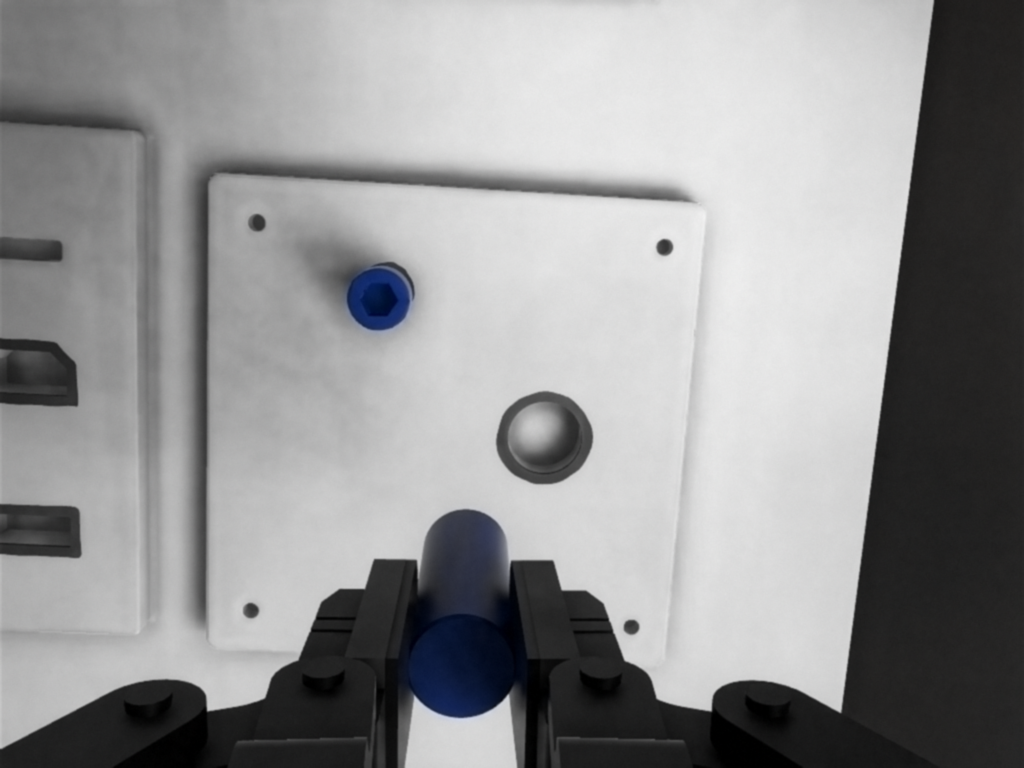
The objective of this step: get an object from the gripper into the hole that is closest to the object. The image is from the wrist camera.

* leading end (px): [465, 548]
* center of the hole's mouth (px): [544, 438]
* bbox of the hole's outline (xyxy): [507, 401, 581, 474]
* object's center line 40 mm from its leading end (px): [462, 640]
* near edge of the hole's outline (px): [541, 401]
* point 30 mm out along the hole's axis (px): [554, 473]
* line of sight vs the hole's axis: 14°
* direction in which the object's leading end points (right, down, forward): [-0.03, -0.19, 0.98]
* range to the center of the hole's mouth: 22.6 cm
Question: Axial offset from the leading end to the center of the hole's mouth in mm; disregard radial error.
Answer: Can't tell exactly when looking along the axis: probably 19 to 43 mm. A side view would settle it.
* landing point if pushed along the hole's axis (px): [468, 491]
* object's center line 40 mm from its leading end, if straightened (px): [461, 639]
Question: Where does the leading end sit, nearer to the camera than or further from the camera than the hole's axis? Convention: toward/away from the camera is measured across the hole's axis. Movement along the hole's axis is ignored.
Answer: further
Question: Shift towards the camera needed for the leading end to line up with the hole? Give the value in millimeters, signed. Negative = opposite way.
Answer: 11.0
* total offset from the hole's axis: 21.7 mm
